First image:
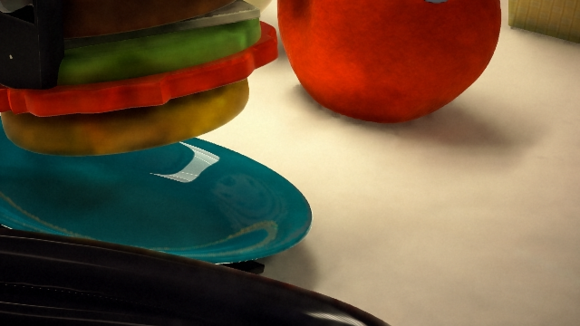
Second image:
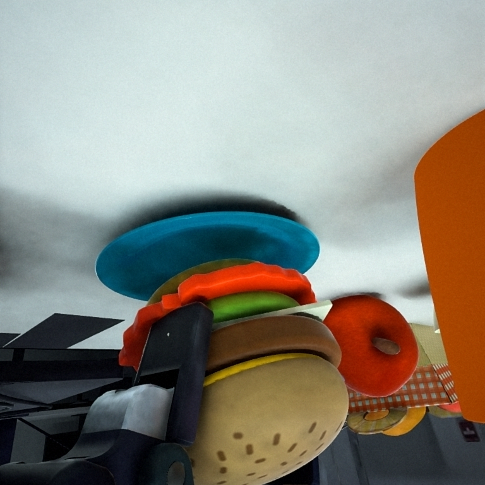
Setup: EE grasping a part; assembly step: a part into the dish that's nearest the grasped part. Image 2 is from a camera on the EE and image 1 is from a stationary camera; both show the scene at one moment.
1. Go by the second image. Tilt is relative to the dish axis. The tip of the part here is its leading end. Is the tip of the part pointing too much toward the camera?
No
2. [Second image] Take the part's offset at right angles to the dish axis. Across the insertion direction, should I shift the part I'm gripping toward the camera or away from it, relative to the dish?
I should shift it away from the camera.
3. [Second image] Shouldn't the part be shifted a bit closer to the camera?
No
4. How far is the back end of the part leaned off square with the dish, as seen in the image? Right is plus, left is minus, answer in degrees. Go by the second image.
8°
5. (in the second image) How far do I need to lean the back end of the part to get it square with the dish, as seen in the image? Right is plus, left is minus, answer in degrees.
-8°
